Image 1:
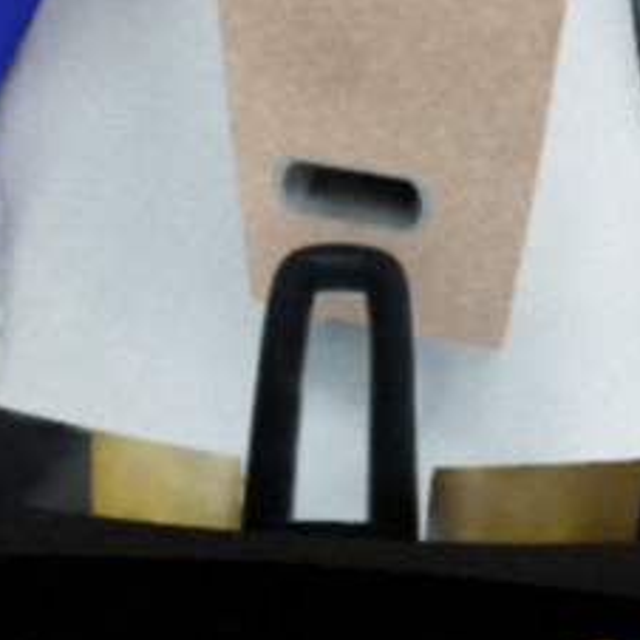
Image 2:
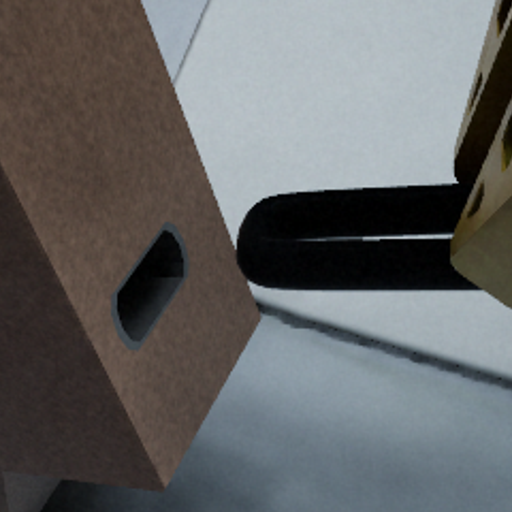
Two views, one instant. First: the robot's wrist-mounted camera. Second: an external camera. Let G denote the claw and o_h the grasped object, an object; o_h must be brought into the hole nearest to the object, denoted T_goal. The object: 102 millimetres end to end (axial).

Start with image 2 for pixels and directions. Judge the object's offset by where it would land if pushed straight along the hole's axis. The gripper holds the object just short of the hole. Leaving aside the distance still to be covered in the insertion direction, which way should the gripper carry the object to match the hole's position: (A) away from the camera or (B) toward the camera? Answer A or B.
A
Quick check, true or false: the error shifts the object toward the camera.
True
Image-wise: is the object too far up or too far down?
Too far up
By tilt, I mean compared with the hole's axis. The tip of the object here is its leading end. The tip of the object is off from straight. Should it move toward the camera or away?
away
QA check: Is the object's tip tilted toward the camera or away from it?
The tip is tilted 16° toward the camera.
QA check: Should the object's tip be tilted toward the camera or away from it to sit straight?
The tip should be tilted 16° away from the camera.
